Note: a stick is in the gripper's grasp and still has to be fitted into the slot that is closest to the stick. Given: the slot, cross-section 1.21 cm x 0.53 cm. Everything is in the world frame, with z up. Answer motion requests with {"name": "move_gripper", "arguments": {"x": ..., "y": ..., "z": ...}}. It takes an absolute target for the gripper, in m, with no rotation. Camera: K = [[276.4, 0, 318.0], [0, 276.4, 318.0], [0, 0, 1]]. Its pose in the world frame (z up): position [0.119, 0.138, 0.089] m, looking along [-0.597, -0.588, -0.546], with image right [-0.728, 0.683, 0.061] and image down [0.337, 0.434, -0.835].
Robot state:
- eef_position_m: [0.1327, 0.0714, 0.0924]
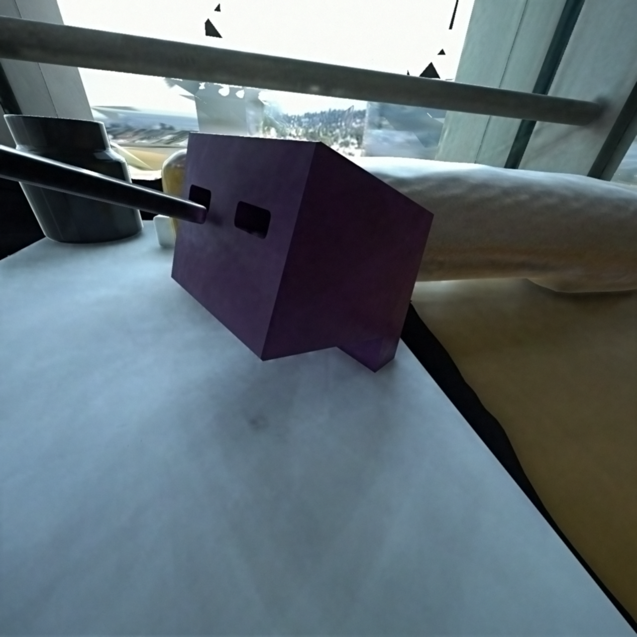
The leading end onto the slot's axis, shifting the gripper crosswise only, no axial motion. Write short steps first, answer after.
Now at [0.1327, 0.0714, 0.0924]
Move by [-0.0009, -0.0069, 0.0025]
x: 0.1327 - 0.0009 = 0.1318
y: 0.0714 - 0.0069 = 0.0645
z: 0.0924 + 0.0025 = 0.0949
Answer: {"name": "move_gripper", "arguments": {"x": 0.1318, "y": 0.0645, "z": 0.0949}}
